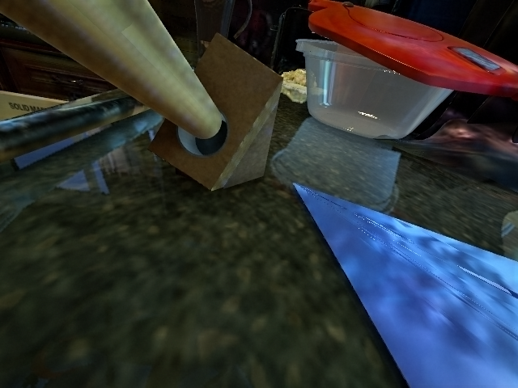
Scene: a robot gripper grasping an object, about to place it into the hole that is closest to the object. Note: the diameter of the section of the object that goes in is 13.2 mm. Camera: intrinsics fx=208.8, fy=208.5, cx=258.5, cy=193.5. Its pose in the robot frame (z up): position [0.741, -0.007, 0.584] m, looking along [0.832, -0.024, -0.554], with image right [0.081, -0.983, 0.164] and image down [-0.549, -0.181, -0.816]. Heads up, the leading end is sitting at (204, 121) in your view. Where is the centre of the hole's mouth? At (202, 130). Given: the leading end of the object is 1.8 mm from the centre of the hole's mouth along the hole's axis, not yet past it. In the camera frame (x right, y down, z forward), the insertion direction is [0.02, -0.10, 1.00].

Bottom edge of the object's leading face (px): (205, 139)
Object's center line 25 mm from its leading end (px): (176, 94)
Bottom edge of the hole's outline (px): (203, 155)
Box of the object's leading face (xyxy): [187, 103, 222, 139]
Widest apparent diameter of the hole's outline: 51 px
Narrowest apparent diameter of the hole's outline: 49 px
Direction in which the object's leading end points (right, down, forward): [0.02, -0.08, 1.00]
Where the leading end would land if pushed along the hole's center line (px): (206, 122)
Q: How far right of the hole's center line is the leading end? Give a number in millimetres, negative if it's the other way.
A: 1.3
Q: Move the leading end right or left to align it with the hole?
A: Left
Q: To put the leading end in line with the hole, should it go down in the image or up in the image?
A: Down
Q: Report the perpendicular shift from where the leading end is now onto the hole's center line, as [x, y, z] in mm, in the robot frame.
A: [-1.4, 0.8, -2.6]
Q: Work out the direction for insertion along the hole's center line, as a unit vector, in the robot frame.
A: [0.88, -0.02, -0.47]
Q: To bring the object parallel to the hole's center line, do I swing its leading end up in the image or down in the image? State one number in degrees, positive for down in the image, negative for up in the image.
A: -1
